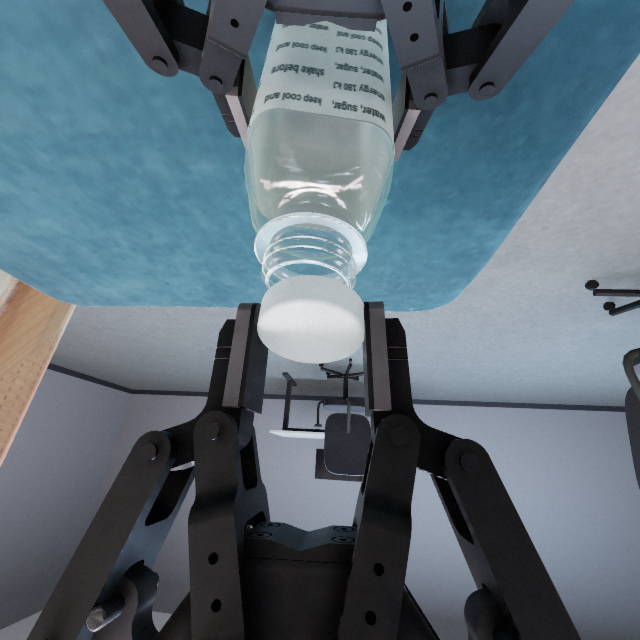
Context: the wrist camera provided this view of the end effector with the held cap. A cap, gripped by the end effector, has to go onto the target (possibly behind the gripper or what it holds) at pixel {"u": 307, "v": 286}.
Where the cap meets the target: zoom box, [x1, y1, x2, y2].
[220, 230, 390, 400]
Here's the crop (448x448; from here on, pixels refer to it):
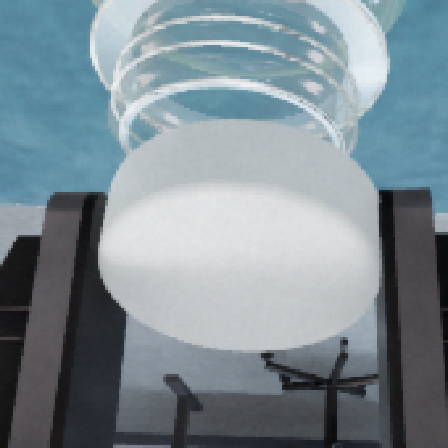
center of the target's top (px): [231, 148]
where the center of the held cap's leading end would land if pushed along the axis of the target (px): [248, 170]

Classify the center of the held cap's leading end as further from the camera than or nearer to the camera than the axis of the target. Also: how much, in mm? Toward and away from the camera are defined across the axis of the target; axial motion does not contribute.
further, 5.8 mm

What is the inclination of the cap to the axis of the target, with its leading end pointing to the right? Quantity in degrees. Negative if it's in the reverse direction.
1
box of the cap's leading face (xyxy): [110, 118, 380, 292]

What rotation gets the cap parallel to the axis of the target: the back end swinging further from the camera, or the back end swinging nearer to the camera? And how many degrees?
further, 13°

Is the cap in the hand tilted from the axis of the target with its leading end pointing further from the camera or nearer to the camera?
further
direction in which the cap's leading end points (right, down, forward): [0.05, -0.79, 0.62]
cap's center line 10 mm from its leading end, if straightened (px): [240, 281]
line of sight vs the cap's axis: 51°
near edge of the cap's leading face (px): [254, 118]
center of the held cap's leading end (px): [244, 217]

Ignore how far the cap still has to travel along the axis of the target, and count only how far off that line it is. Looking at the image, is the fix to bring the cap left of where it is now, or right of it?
The fix is to bring it left.

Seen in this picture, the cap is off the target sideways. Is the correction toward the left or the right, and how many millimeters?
Toward the left, 2.6 mm
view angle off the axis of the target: 59°
